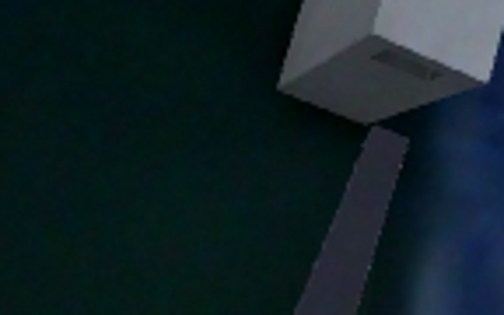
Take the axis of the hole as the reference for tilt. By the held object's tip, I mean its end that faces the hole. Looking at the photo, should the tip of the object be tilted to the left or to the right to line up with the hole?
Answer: To the left.
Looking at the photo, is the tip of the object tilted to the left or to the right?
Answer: To the right.
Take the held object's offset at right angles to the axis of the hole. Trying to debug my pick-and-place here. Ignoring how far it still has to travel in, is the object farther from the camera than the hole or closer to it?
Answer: Farther
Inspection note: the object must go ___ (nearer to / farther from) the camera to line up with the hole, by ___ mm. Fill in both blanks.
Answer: Nearer to, 3 mm
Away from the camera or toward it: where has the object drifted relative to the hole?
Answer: Away from it
